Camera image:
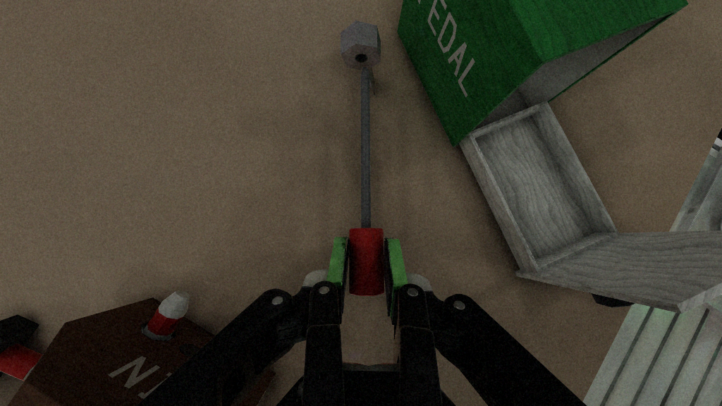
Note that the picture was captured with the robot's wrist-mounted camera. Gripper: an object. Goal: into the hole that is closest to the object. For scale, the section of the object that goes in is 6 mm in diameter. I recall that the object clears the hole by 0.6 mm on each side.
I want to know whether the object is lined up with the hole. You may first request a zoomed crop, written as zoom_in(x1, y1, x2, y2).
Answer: zoom_in(320, 20, 420, 120)
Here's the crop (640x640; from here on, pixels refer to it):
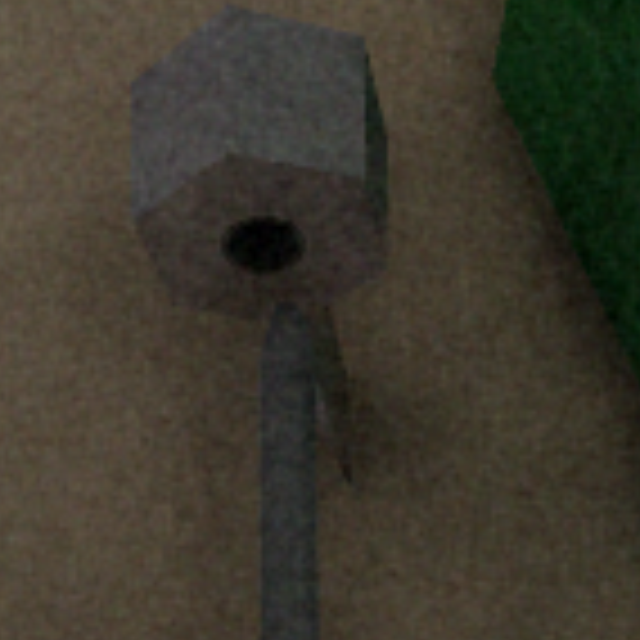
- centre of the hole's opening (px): (263, 245)
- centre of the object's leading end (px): (286, 305)
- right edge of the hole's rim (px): (298, 245)
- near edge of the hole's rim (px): (262, 221)
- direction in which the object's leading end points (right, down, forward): [0.00, -0.99, 0.15]
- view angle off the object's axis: 54°
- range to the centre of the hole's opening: 19.4 cm
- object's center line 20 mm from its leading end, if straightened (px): (289, 485)
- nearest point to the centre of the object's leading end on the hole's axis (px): (263, 272)
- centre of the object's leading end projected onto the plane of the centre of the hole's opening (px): (286, 279)
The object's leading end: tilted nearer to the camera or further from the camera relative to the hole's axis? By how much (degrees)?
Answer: 0°
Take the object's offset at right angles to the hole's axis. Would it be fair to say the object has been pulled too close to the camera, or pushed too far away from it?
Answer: pushed
